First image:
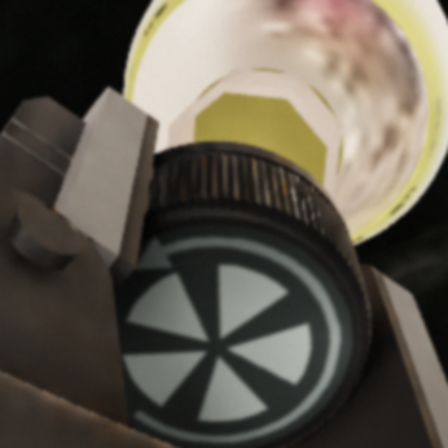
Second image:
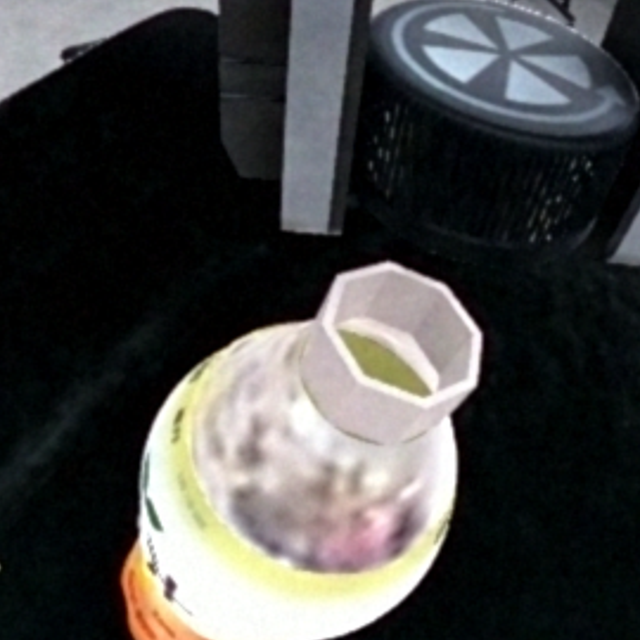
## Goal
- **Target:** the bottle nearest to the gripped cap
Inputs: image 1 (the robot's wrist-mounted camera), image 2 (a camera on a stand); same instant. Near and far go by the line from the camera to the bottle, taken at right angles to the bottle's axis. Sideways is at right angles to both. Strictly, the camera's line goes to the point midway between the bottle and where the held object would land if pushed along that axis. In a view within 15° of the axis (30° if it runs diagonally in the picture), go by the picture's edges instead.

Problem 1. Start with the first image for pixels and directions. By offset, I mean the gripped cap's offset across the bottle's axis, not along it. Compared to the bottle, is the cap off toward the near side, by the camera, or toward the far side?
Toward the far side, 4 mm.

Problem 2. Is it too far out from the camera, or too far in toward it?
Too far out from the camera, 4 mm.

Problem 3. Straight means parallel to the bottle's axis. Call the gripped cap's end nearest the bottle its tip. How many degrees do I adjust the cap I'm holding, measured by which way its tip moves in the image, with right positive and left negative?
12.3°

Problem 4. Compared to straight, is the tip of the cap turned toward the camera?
Yes

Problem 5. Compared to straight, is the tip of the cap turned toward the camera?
Yes

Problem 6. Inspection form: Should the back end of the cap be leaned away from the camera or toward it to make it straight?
The back end should be leaned 1.8° toward the camera.

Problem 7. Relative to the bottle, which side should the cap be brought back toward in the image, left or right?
Left

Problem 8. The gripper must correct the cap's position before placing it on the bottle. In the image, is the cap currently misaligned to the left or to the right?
To the right
